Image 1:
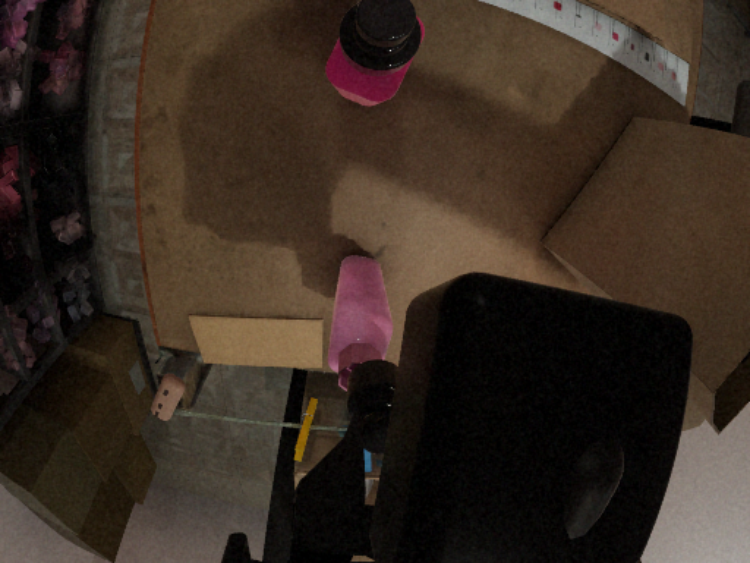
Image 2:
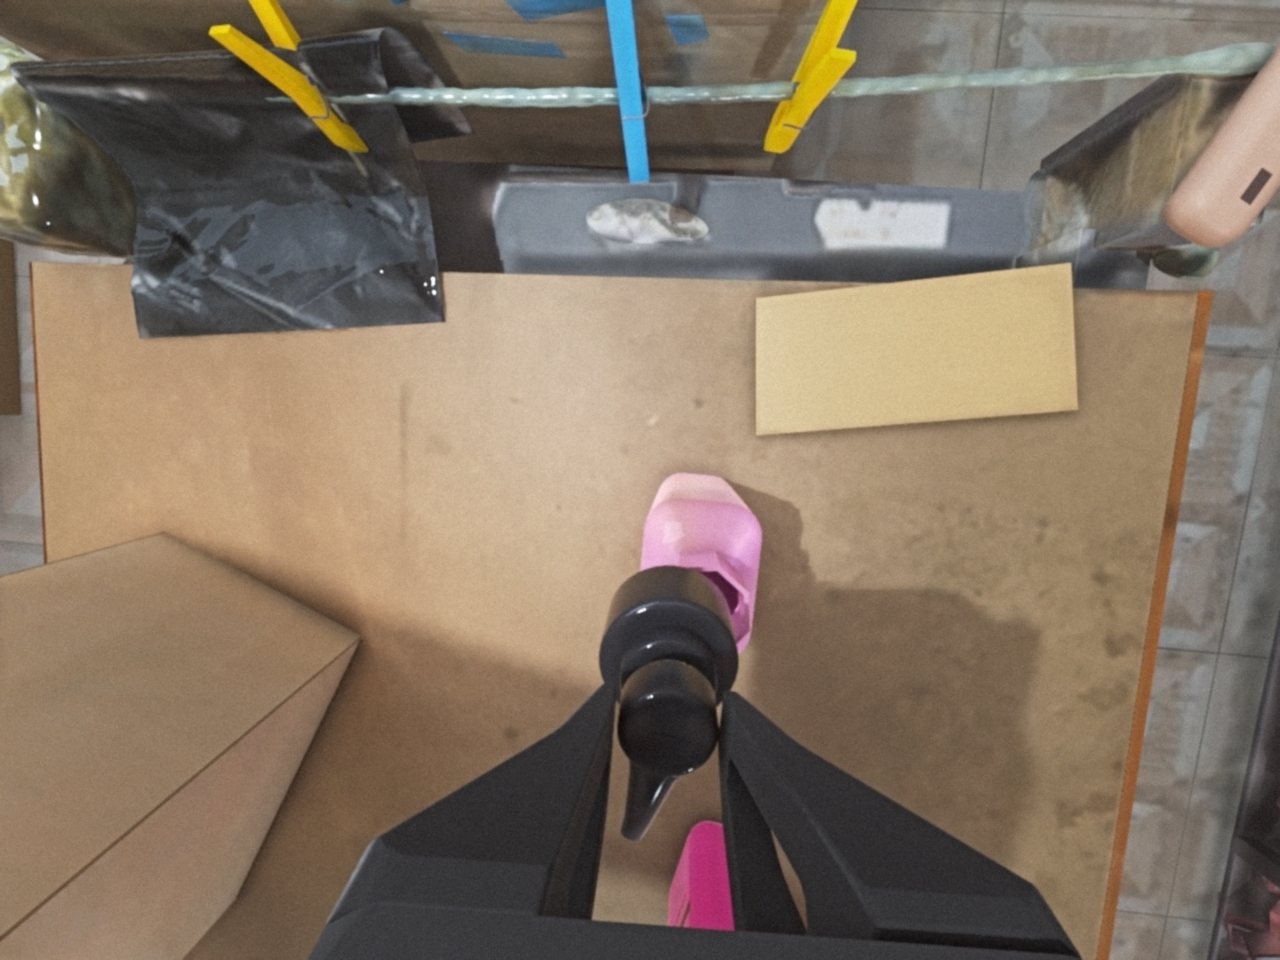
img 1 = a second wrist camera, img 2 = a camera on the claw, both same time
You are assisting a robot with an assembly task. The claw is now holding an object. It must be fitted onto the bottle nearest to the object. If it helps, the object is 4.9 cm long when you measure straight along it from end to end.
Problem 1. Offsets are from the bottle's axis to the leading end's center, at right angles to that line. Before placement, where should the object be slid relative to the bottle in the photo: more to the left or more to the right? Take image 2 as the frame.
It should be slid more to the right.

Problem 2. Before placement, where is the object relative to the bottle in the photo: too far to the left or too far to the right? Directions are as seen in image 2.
It's too far to the left.

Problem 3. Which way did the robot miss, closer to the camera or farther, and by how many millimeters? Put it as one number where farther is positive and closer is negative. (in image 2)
+1 mm

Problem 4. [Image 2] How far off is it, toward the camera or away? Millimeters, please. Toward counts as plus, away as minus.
-1 mm

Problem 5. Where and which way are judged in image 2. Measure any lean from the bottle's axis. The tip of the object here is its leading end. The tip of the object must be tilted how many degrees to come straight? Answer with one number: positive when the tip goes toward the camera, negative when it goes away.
-7°

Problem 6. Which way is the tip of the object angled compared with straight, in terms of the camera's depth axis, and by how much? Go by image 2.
Toward the camera, 7°
